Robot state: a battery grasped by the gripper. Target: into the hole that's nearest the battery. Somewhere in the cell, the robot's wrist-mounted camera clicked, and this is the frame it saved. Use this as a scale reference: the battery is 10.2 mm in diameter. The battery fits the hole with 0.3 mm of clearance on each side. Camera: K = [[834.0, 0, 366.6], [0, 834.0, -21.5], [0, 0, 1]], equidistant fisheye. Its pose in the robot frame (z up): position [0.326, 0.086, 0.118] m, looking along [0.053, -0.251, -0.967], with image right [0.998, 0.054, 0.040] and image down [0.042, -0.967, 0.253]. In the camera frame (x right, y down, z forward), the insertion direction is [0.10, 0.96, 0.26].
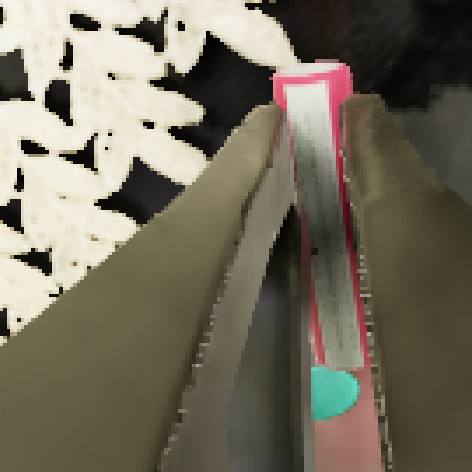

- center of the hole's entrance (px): (319, 392)
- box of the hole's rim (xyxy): [281, 367, 357, 418]
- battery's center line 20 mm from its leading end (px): (333, 239)
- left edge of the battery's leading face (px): (316, 366)
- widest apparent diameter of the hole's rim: 76 px
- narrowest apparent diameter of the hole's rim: 50 px
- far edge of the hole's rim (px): (316, 368)
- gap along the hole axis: 1.8 mm
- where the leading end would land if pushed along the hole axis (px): (352, 370)
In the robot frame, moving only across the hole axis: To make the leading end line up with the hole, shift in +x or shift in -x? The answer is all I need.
-x
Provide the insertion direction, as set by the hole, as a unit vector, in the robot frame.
[0.15, -0.99, 0.00]
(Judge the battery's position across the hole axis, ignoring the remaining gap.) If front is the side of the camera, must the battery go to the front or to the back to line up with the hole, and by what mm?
To the front, 3.8 mm.
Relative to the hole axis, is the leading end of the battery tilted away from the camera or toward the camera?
toward
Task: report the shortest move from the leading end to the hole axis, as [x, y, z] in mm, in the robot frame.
[-4.8, -0.7, 4.3]
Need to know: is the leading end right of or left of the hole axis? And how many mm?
right, 5.2 mm
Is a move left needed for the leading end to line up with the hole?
yes
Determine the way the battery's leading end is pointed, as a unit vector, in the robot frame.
[0.16, -0.97, 0.17]
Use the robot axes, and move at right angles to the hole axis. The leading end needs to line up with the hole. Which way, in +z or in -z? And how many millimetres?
+z, 4.3 mm
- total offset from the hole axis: 6.5 mm
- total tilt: 10°
